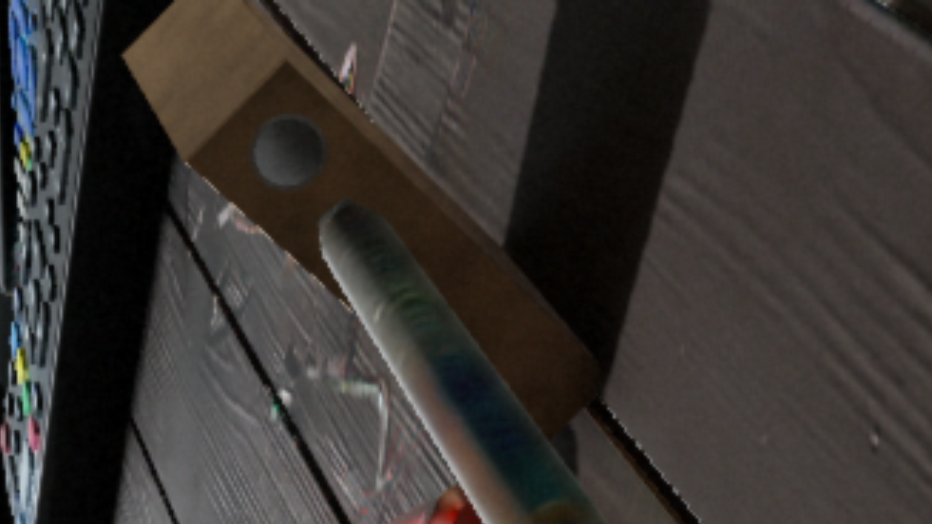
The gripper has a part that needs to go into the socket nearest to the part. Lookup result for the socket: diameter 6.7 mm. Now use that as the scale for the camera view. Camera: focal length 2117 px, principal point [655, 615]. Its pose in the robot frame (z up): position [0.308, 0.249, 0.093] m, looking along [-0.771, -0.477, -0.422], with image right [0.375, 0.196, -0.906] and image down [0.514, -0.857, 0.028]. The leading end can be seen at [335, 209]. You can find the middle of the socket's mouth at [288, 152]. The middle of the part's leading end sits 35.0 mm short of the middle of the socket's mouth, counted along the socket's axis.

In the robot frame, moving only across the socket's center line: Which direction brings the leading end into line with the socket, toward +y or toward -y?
-y
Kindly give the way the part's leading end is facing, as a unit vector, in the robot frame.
[-0.99, -0.11, -0.10]
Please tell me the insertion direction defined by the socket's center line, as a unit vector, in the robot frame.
[-1.00, 0.00, 0.00]
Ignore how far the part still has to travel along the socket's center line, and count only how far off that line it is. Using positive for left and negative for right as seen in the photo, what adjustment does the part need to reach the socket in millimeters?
-4.0 mm
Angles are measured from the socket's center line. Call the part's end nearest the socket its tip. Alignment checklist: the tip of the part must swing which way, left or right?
left
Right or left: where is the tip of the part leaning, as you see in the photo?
right
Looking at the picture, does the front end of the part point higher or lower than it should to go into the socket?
lower
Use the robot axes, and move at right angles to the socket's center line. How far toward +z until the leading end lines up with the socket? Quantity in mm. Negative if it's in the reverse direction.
-5.6
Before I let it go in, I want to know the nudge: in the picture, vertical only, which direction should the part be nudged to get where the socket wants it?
Down
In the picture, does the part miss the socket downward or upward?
It misses upward in the picture.
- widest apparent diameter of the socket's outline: 69 px
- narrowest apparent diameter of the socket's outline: 65 px
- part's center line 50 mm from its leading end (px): [474, 420]
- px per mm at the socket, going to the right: 10.2
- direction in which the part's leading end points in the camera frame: [-0.30, -0.42, 0.86]
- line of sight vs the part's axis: 17 degrees
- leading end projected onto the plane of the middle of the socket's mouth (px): [239, 73]
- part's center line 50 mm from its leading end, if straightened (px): [540, 500]
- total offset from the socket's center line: 9.3 mm
